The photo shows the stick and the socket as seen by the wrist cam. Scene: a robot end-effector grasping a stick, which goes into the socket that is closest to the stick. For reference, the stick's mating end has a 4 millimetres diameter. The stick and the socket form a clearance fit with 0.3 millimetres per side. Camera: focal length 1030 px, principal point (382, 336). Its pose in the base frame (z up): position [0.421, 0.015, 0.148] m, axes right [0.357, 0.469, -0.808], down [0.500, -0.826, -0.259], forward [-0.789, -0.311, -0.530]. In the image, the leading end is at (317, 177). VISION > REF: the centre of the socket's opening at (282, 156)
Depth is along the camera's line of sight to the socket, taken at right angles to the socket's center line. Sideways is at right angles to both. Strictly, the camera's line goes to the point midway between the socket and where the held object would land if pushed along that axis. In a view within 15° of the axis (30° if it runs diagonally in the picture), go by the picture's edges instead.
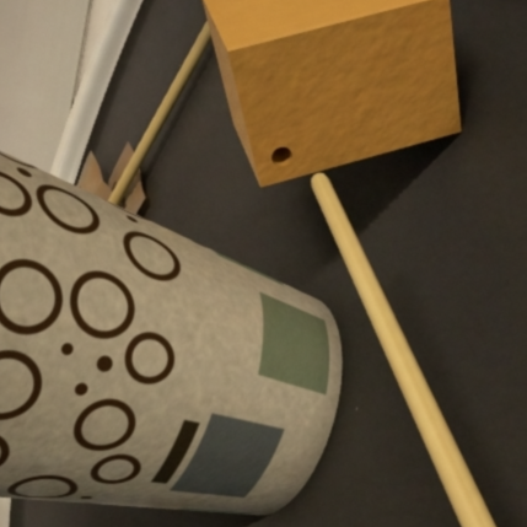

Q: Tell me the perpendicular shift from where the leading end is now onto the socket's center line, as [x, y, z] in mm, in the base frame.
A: [-1.1, -9.1, -4.2]

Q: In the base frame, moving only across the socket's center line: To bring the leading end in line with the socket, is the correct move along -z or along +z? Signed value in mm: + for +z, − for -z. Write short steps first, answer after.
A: Move right ≈ -4.8 mm, along [0.10, 0.79, -0.61]
Move to the far side ≈ 8.9 mm, along [-0.08, -0.60, -0.79]
z: -4.8 × -0.61 + 8.9 × -0.79 = -4.1 mm
Answer: -4.1

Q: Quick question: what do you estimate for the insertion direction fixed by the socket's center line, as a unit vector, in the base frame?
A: [-0.99, 0.12, 0.00]

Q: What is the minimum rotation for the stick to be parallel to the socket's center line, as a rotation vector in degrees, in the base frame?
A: [-1, -7, 7]

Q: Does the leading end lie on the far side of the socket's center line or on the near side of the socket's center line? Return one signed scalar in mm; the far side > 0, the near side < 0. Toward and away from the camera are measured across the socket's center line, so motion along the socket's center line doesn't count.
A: -8.9

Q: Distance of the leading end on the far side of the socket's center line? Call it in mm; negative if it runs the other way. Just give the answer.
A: -8.9

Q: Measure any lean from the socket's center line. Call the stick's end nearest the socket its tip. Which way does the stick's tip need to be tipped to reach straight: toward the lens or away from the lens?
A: Away from the lens, by 10°.

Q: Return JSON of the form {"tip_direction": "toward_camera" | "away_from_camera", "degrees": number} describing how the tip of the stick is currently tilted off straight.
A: {"tip_direction": "toward_camera", "degrees": 10}

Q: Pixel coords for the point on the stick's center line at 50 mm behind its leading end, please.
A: (404, 364)

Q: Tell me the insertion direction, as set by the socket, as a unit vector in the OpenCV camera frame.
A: [-0.30, -0.60, 0.74]

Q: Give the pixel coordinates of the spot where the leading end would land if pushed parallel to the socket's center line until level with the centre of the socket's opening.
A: (285, 114)
